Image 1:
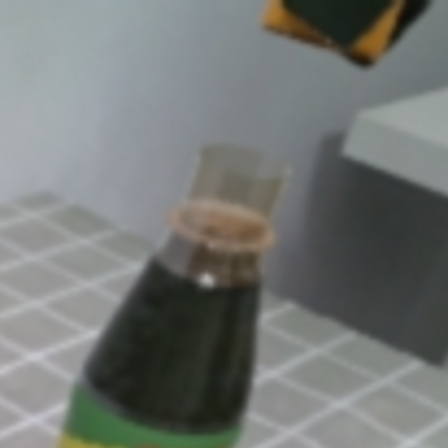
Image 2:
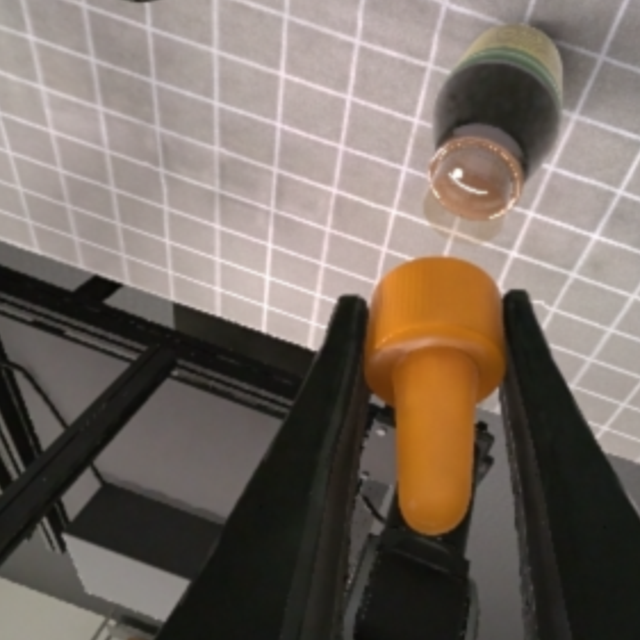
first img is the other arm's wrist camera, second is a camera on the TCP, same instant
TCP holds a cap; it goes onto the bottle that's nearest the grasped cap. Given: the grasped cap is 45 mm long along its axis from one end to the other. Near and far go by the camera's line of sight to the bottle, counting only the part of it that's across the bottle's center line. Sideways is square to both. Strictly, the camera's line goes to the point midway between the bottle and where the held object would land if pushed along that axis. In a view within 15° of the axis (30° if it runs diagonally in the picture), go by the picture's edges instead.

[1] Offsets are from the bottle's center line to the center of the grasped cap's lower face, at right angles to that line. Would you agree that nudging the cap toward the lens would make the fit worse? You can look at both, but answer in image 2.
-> No

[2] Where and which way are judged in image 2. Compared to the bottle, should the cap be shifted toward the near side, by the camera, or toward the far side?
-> Toward the near side, 7.7 mm.

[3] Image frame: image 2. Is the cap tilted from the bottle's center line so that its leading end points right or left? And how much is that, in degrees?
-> left, 14 degrees

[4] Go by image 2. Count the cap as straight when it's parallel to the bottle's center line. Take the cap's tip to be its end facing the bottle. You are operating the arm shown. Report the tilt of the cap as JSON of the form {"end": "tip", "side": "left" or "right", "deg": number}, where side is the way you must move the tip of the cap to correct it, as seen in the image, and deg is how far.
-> {"end": "tip", "side": "right", "deg": 14}

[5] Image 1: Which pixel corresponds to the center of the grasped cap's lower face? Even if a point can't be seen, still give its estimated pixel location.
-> [318, 42]

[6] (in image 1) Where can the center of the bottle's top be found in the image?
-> [224, 216]

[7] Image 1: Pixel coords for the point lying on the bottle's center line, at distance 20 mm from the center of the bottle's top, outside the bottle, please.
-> [252, 137]

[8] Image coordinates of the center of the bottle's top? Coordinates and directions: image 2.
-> [472, 185]

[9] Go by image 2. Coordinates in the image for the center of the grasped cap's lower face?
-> [436, 304]

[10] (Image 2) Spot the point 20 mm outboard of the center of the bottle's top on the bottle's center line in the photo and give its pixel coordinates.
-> [460, 222]

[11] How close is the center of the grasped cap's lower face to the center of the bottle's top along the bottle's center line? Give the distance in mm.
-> 43.8 mm

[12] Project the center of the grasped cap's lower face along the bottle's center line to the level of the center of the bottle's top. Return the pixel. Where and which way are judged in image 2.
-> [470, 205]

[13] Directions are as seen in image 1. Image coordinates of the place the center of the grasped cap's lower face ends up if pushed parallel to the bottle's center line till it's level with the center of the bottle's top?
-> [250, 224]
